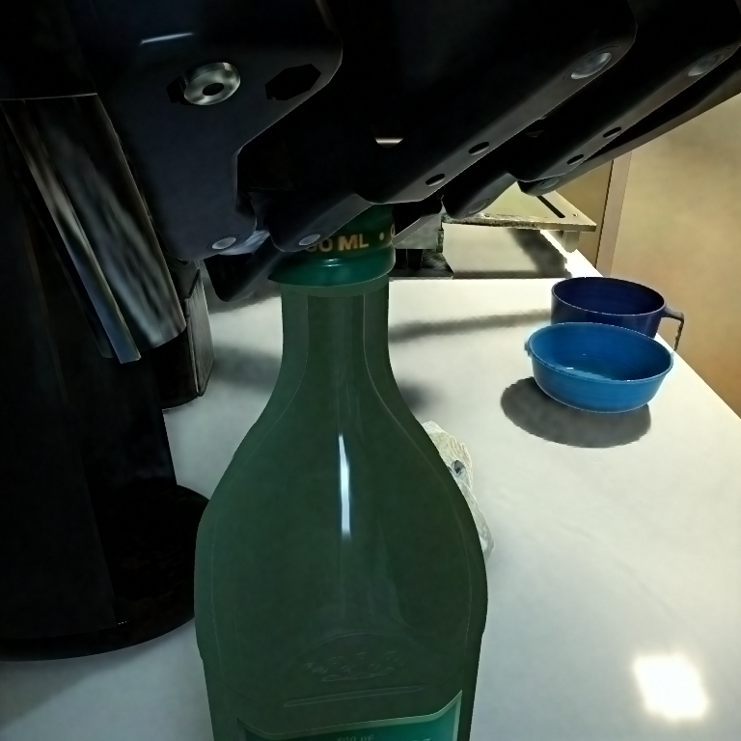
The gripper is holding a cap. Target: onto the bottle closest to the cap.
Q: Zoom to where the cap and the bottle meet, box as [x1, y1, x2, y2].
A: [210, 150, 440, 380]
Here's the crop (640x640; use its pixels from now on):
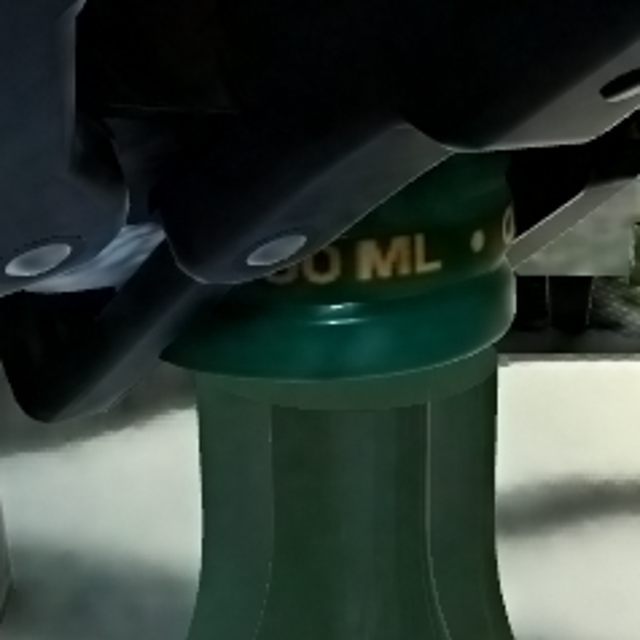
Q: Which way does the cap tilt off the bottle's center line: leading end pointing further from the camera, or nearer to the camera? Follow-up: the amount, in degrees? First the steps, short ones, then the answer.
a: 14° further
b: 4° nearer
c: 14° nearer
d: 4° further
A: If it were straight, the cap would be seen about 71° from end-on
It's seen about 75° from end-on
Its upper end leans 75 - 71 = 4° further from the camera, so its leading end points nearer to the camera
Final answer: b
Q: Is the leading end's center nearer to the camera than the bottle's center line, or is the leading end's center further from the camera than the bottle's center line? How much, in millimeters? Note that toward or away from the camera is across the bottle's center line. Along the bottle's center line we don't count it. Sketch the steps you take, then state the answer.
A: Leading end at (324,332), bottle at (347,356)
Gap along the axis ≈ 2.8 mm
Pushed straight on, it lands at (325,364)
Its miss has a component of 8.2 px nearer to the camera
Scale that way ≈ 4.05 px/mm
Offset = 8.2 / 4.05 = 2.0 mm
Final answer: 2.0 mm nearer
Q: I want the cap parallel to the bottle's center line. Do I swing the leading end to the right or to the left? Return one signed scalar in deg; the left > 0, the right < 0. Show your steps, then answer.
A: Leading end at (324,332)
10 mm back along its center line: (318,210)
If it were straight, that would be at (322,212)
The difference has a component of 4.0 px to the left
At about 12.6 px/mm, that's 4.0 / 12.6 = 0.3 mm
Its upper end leans asin(0.3 / 10) = 2° that way, so its leading end points to the right
Final answer: 2
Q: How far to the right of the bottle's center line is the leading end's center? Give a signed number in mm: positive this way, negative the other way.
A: -1.9
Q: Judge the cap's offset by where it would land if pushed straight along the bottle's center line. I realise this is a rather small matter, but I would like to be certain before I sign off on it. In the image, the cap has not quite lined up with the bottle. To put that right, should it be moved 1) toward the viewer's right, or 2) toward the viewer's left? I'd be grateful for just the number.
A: 1
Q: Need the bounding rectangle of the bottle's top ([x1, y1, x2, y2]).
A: [194, 309, 499, 410]
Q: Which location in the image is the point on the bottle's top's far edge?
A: (346,308)
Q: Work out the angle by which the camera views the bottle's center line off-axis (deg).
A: 71
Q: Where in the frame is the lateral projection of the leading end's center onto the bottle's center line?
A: (347,324)
